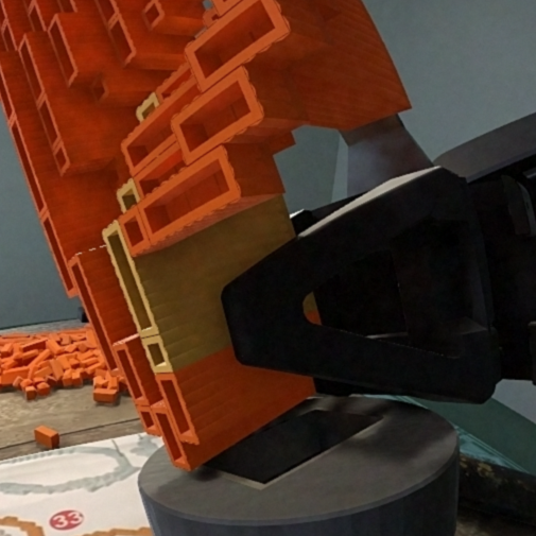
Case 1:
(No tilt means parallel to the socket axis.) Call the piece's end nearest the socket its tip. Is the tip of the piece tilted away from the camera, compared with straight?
Yes

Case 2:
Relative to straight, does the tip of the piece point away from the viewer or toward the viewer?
away

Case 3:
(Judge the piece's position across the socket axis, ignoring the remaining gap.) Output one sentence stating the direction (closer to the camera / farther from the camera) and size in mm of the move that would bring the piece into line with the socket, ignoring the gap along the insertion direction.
Move it 2.7 mm farther from the camera.

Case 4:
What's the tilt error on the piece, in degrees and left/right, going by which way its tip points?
6° right

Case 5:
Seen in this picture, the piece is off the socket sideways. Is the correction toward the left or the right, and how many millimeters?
Toward the right, 9.5 mm

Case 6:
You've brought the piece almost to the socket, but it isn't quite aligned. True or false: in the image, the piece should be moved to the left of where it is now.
False

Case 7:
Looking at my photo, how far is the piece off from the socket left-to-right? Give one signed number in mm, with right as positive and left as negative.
-9.5 mm
